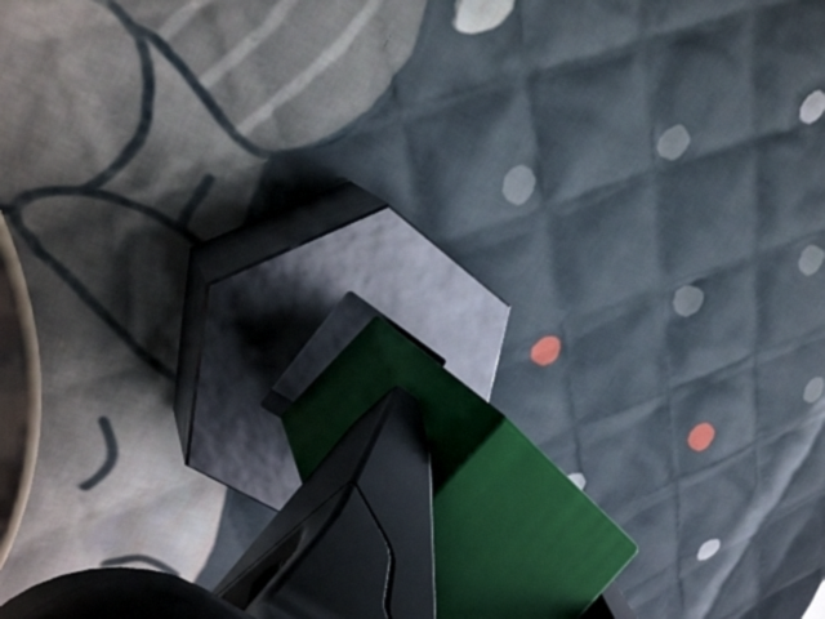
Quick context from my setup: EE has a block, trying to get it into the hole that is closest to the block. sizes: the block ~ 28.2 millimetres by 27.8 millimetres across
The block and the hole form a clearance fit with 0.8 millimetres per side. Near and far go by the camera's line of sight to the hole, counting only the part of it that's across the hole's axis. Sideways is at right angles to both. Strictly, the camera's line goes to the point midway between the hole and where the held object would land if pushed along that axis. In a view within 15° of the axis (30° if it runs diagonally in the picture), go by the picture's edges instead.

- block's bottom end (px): (375, 408)
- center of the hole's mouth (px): (357, 382)
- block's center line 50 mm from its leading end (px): (451, 510)
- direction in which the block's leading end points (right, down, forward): [-0.26, -0.17, 0.95]
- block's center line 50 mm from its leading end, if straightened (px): (485, 555)
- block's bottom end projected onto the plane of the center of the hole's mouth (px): (365, 395)
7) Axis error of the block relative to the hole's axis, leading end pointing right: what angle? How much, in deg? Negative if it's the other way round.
0
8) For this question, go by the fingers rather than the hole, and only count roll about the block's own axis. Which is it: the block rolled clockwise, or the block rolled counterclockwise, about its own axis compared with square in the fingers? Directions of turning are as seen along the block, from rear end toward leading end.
clockwise
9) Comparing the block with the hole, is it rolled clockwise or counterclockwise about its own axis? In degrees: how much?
clockwise, 7°
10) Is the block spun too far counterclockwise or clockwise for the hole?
Clockwise
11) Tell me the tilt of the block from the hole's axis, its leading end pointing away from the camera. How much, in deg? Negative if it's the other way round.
12
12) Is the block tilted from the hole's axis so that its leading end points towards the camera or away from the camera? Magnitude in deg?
away, 12°
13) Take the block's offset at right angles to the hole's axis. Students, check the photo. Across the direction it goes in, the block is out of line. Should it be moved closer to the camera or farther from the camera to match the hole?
Closer
